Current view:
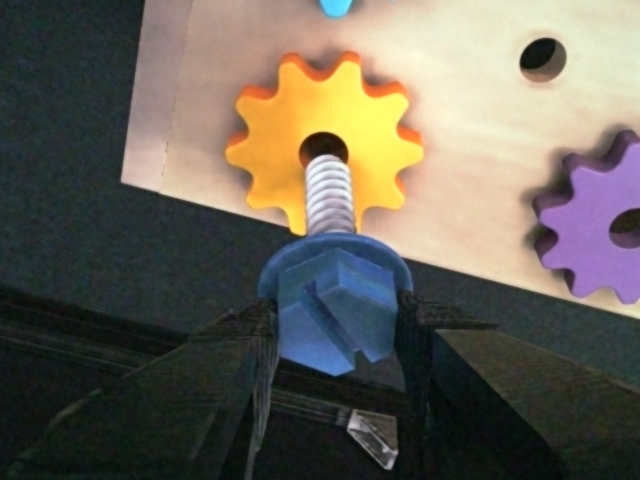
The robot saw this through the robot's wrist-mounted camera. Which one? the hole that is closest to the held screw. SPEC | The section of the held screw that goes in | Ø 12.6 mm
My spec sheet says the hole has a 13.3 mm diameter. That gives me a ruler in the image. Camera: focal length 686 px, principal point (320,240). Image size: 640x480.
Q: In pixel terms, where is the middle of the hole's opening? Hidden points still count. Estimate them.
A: (323,155)
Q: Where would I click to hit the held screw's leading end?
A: (325,171)
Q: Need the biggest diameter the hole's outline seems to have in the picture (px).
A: 50 px
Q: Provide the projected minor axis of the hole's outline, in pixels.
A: 45 px
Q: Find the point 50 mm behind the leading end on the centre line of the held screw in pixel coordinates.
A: (332,302)
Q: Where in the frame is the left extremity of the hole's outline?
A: (298,152)
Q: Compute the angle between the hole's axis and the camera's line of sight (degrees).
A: 25 degrees
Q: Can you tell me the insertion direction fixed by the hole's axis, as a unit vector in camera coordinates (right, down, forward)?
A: [0.05, -0.53, 0.85]
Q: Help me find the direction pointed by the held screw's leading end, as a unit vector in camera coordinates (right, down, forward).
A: [-0.03, -0.65, 0.76]
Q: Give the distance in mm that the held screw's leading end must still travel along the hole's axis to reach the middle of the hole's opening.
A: 1 mm
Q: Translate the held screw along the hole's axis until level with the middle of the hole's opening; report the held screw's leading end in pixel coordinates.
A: (325,169)
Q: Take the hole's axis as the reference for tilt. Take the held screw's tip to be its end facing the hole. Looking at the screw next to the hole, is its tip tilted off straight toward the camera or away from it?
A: Its tip is tilted off toward the camera.
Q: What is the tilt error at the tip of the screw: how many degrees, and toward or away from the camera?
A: 8° toward the camera
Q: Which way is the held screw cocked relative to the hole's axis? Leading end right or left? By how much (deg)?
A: left, 5 degrees
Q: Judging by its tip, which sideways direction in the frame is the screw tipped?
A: Left
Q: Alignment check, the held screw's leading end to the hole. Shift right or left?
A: left
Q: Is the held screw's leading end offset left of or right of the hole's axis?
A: right
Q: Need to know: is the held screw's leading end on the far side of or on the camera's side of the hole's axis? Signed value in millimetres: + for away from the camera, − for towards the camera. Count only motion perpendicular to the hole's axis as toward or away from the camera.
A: 4
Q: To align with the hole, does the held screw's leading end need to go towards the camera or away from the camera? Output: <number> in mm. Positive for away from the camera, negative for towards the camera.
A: -4
